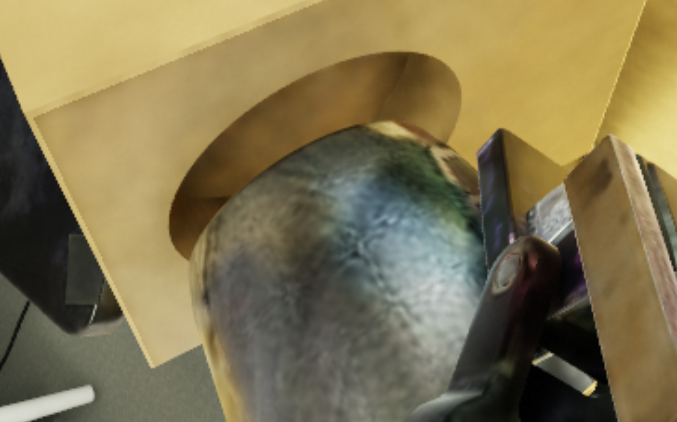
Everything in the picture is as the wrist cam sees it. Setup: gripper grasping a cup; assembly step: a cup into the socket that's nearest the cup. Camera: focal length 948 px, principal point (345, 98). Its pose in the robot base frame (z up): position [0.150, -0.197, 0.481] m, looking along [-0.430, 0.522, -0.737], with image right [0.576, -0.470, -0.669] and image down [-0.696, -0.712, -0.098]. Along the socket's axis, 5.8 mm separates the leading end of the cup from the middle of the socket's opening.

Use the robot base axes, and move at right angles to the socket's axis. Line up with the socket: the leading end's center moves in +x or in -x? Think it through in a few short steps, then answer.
Move right ≈ 6.3 mm, along [0.82, 0.00, -0.58]
Move away from the camera ≈ -1.5 mm, along [-0.58, 0.00, -0.82]
x: 6.3 × 0.82 + -1.5 × -0.58 = 6.0 mm
Answer: +x

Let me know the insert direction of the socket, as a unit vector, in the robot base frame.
[0.00, 1.00, 0.00]

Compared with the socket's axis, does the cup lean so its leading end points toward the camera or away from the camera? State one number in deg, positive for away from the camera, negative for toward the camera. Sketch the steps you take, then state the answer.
Leading end at (311, 209)
30 mm back along its center line: (388, 330)
If it were straight, that would be at (382, 331)
The difference has a component of 2.5 px away from the camera
At about 1.71 px/mm, that's 2.5 / 1.71 = 1.5 mm
Its rear end leans asin(1.5 / 30) = 3° that way, so its leading end points toward the camera
Answer: -3

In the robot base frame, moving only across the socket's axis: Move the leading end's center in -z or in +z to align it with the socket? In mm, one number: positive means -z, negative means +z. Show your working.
Move right ≈ 6.3 mm, along [0.82, 0.00, -0.58]
Move away from the camera ≈ -1.5 mm, along [-0.58, 0.00, -0.82]
z: 6.3 × -0.58 + -1.5 × -0.82 = -2.4 mm
Answer: 2.4

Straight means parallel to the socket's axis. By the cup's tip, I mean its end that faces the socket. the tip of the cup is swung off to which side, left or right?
left

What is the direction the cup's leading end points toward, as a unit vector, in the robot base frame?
[0.00, 1.00, 0.06]
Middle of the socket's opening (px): (322, 170)
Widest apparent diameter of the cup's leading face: 277 px
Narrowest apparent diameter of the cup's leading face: 114 px
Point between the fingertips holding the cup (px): (400, 275)
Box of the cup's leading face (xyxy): [185, 115, 425, 293]
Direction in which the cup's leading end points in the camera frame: [-0.51, -0.72, 0.48]
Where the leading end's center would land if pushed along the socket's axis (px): (298, 188)
